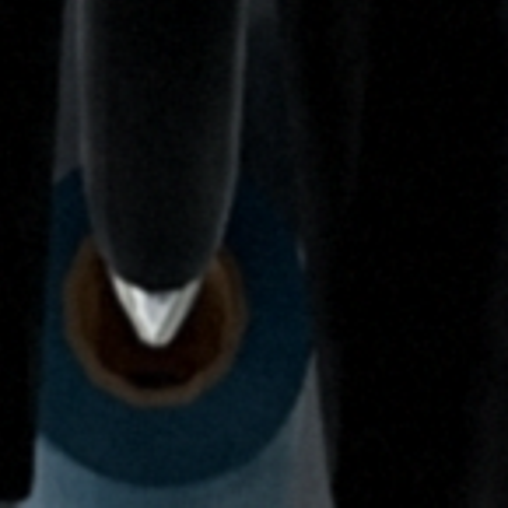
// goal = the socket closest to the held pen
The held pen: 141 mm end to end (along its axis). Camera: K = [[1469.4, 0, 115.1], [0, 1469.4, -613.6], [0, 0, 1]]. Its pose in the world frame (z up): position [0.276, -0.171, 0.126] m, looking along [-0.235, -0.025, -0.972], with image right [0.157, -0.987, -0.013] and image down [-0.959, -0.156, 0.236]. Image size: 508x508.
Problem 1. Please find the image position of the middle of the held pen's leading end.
(156, 331)
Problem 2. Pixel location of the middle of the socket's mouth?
(154, 302)
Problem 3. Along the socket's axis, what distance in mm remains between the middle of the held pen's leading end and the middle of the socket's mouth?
2 mm
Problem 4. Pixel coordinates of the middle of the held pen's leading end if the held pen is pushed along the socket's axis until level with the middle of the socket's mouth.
(156, 340)
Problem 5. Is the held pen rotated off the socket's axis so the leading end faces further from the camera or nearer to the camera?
Nearer
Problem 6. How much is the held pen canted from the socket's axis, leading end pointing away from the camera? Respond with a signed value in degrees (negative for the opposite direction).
-4
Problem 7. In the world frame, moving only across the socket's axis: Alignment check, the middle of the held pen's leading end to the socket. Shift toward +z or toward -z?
-z
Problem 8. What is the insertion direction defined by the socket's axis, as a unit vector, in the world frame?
[-0.92, -0.15, -0.37]
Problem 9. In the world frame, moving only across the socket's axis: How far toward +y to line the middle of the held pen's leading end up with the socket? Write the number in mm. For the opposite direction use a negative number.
0
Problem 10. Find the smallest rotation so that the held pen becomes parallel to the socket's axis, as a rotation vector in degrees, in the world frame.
[1, -4, 0]
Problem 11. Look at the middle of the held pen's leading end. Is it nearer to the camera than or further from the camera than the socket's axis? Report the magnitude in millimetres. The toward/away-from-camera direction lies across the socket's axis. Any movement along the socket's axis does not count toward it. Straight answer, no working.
3 mm nearer
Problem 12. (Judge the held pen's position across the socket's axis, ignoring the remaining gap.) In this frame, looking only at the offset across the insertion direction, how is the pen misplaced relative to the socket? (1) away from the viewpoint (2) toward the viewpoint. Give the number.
2
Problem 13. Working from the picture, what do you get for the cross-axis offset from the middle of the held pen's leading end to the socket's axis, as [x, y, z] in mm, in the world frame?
[1.0, 0.3, -2.6]
